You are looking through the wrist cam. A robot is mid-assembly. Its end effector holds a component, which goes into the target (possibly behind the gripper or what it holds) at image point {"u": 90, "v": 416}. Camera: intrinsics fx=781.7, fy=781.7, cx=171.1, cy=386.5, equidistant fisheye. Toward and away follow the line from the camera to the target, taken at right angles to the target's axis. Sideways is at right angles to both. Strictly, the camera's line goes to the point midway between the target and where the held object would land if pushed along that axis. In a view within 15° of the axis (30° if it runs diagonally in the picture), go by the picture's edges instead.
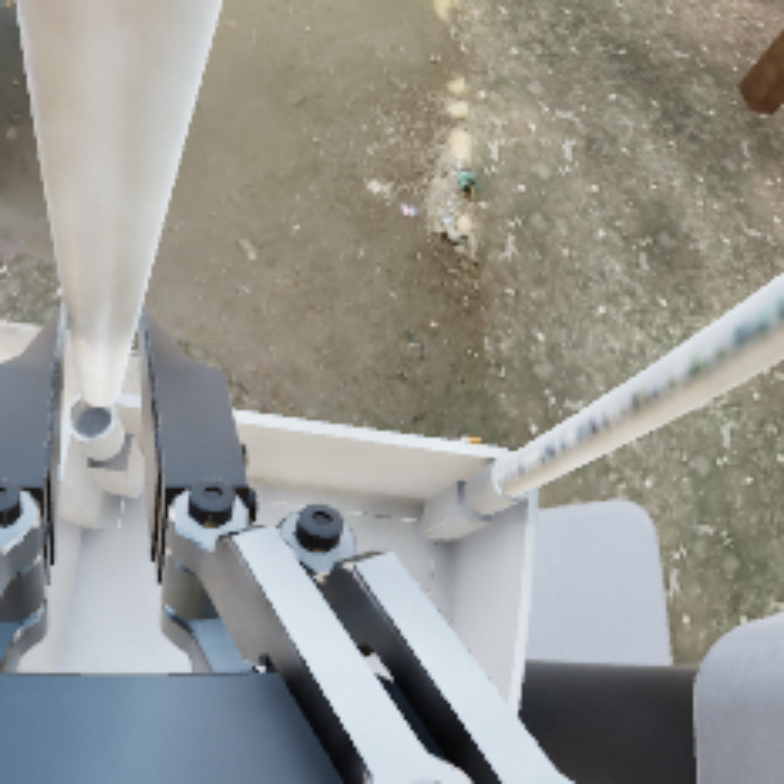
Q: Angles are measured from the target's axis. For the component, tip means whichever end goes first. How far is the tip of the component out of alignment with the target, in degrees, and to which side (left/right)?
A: 2.4 degrees, left
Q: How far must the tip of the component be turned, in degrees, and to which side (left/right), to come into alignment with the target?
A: 2.4 degrees, right
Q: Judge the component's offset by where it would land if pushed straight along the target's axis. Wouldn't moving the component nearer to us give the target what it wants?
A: Yes
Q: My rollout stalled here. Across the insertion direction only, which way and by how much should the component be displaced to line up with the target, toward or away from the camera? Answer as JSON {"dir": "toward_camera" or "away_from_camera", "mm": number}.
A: {"dir": "toward_camera", "mm": 5.5}
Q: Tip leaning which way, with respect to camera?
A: Away from the camera.
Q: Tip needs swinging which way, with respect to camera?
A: Toward the camera.
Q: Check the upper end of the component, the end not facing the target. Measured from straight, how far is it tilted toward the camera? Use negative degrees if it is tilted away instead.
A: 12.4°
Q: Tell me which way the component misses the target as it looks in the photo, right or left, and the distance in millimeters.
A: Right, 7.2 millimeters
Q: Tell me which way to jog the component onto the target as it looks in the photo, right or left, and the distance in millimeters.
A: Left, 7.2 millimeters
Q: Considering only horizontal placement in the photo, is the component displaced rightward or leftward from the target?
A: It's displaced rightward.
